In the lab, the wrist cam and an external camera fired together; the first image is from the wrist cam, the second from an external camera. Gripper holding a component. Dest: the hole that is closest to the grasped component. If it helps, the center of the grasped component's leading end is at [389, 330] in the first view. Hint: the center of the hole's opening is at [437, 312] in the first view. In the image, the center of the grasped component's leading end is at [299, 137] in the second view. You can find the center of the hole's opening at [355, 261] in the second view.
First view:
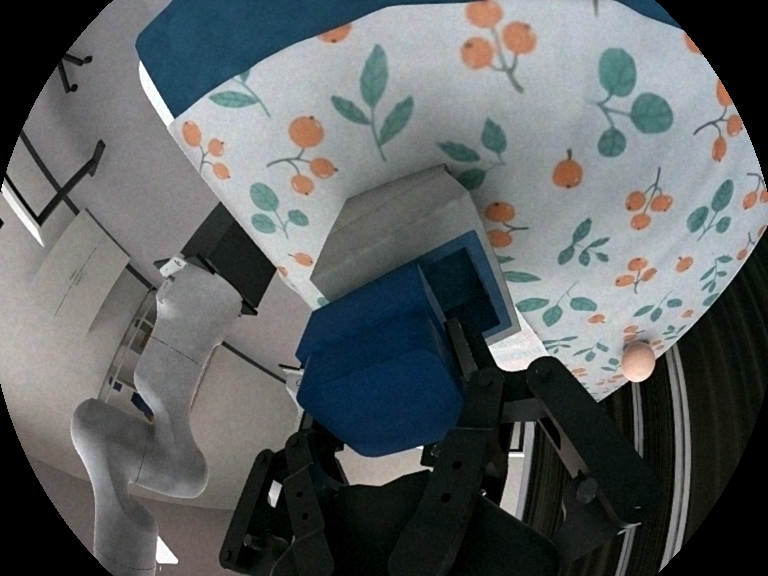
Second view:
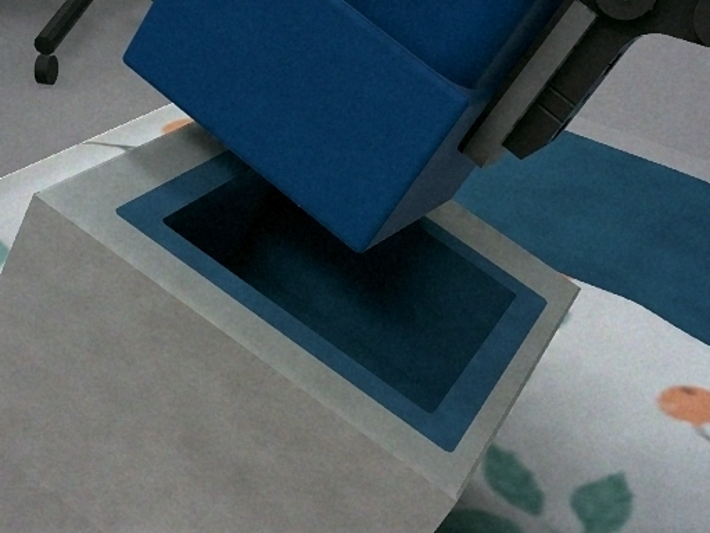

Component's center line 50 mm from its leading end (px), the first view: [390, 400]
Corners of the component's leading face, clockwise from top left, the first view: [311, 310], [415, 259], [459, 346], [369, 382]
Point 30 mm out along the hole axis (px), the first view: [446, 350]
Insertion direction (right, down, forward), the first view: [0.00, -0.57, 0.82]
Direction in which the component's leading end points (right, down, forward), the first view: [0.00, -0.46, 0.89]
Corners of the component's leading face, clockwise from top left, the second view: [117, 60], [253, 45], [450, 201], [358, 257]
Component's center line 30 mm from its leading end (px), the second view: [373, 25]
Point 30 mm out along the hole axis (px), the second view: [423, 148]
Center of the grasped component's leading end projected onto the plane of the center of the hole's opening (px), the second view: [278, 176]
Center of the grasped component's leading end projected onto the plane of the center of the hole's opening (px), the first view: [388, 318]

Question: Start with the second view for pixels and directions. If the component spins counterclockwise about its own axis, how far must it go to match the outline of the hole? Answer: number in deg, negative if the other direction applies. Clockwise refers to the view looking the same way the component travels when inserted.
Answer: 3

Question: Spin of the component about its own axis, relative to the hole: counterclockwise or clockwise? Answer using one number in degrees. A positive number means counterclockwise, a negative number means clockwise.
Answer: -3

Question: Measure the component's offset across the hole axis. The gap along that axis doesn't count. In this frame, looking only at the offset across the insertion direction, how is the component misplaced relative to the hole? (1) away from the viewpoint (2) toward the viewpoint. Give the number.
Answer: 1

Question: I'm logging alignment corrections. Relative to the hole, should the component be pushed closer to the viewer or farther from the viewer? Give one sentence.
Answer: It should be pushed closer to the viewer.

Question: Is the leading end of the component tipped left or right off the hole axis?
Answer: Left

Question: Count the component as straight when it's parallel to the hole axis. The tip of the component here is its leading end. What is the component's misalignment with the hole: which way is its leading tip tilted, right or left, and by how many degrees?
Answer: Left, 5 degrees

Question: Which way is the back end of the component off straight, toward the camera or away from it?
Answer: Away from the camera, by 5°.

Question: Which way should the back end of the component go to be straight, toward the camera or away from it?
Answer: Toward the camera, by 5°.
